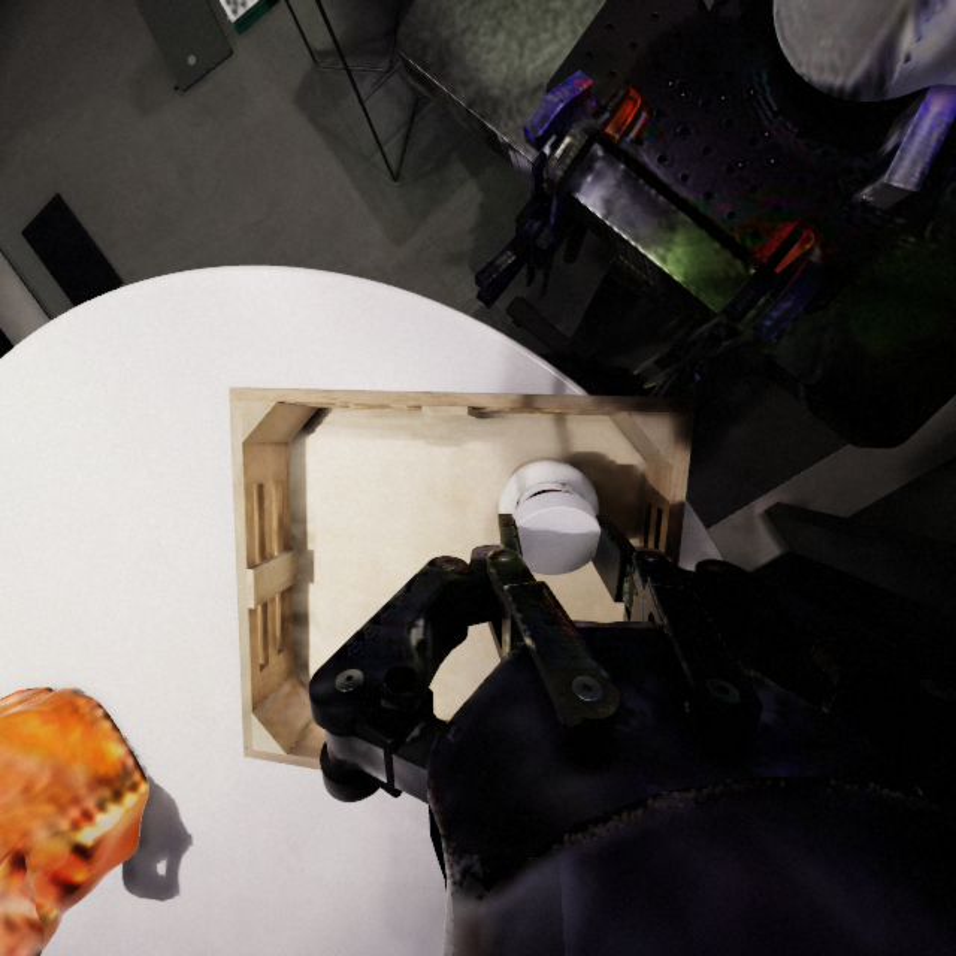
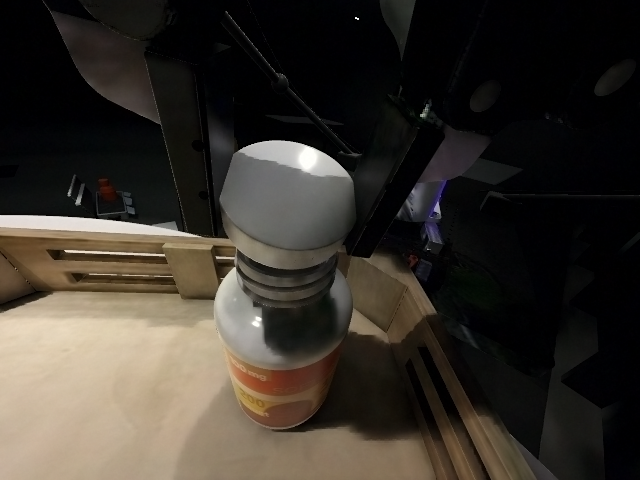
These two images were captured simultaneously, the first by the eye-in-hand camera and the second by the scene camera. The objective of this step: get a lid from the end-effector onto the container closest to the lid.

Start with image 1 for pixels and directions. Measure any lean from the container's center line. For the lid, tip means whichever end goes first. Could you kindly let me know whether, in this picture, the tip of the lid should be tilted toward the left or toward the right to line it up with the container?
The tip should be tilted toward the right.

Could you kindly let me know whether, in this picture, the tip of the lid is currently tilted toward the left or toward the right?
The tip is tilted toward the left.

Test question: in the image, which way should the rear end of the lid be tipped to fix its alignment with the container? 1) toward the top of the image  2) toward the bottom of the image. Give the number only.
1

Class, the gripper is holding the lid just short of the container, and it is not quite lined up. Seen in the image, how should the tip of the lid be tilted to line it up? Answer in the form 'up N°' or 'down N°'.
down 25.4°
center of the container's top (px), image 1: (550, 520)
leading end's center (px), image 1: (552, 527)
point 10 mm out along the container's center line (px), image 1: (551, 525)
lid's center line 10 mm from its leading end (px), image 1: (555, 541)
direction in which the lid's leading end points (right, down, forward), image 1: [0.01, -0.53, 0.85]
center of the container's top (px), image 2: (287, 242)
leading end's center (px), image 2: (288, 211)
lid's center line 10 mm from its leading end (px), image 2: (293, 190)
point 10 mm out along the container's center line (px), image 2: (288, 218)
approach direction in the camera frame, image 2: [-0.11, 0.82, 0.56]
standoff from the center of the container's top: 12.6 mm
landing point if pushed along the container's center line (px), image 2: (287, 243)
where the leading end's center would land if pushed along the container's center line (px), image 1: (550, 520)
